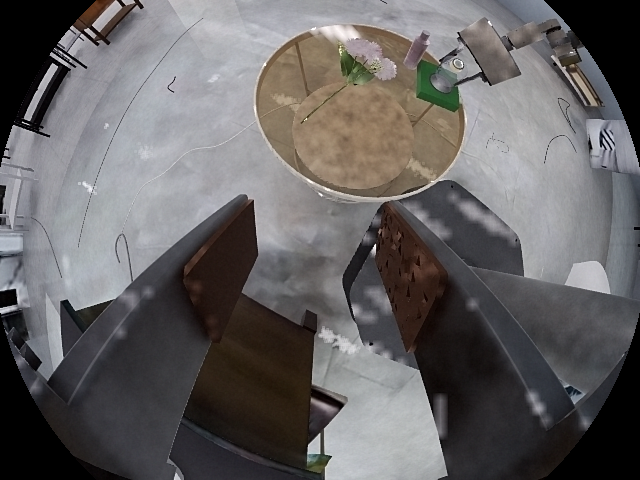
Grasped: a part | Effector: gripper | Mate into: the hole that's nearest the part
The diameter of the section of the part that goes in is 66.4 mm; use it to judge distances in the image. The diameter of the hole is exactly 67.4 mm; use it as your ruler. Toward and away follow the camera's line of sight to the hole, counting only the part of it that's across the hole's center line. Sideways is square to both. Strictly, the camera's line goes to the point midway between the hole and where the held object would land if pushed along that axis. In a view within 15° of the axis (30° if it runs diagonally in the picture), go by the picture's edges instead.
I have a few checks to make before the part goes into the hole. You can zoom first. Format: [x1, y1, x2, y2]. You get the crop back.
[400, 20, 500, 120]
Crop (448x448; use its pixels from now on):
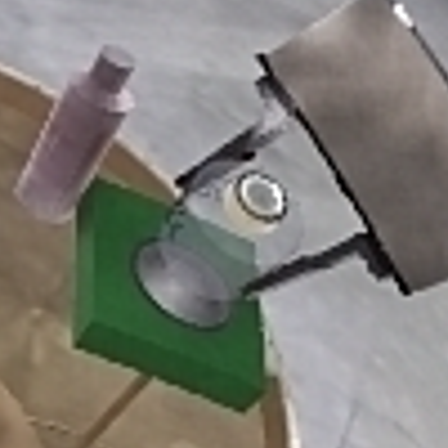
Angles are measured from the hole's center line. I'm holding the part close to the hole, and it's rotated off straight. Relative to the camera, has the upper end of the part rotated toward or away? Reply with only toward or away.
toward
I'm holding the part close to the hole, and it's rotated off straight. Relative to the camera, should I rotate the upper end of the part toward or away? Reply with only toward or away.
away
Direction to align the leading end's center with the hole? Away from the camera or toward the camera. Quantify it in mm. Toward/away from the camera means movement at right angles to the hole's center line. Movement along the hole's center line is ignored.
Hard to tell from this view: somewhere between 15.0 mm toward and 6.0 mm away. A closer look or another angle would help.
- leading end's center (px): [208, 252]
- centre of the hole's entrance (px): [184, 283]
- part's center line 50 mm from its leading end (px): [235, 224]
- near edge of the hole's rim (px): [164, 308]
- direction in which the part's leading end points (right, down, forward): [0.20, -0.34, 0.92]
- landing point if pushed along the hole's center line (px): [183, 283]
